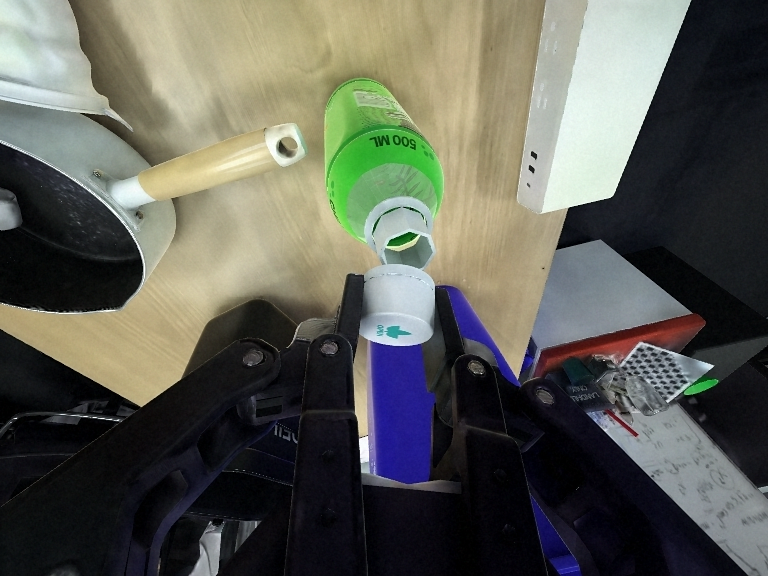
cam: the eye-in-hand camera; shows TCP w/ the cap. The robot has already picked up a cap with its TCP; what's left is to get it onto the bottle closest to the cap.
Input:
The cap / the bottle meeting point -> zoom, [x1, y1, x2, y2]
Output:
[330, 180, 520, 370]
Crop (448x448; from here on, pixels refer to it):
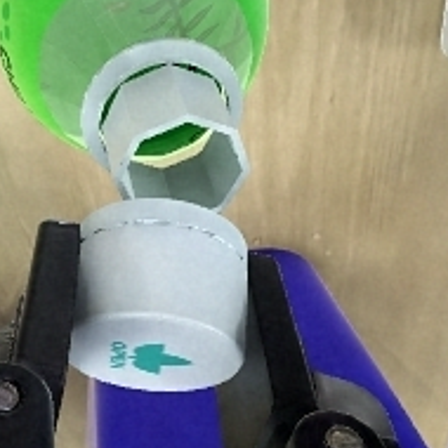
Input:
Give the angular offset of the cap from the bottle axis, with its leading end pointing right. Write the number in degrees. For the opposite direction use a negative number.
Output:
17
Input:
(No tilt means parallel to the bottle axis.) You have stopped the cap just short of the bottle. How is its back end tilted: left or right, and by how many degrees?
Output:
Left, 17°
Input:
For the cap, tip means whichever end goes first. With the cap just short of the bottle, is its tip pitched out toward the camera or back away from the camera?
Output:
Out toward the camera
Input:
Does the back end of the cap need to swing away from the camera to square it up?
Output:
No
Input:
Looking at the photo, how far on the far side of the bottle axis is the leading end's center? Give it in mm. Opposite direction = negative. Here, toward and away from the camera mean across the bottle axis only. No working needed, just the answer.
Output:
6.3
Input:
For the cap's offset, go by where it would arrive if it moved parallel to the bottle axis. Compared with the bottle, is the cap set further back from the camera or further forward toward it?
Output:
Further back
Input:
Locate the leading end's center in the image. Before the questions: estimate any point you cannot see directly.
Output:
[160, 248]
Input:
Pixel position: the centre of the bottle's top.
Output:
[182, 175]
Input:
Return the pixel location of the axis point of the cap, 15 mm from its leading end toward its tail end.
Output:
[153, 326]
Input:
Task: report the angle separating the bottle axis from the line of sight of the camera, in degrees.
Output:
39
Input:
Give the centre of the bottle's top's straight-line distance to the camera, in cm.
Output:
12.3 cm
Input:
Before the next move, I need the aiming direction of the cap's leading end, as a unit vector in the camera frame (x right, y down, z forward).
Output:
[0.10, -0.85, 0.52]
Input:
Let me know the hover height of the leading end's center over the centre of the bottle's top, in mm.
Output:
9.7
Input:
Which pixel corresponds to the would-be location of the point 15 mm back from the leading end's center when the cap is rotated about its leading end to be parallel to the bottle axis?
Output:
[177, 312]
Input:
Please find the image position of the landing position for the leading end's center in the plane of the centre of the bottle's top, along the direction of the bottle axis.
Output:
[150, 212]
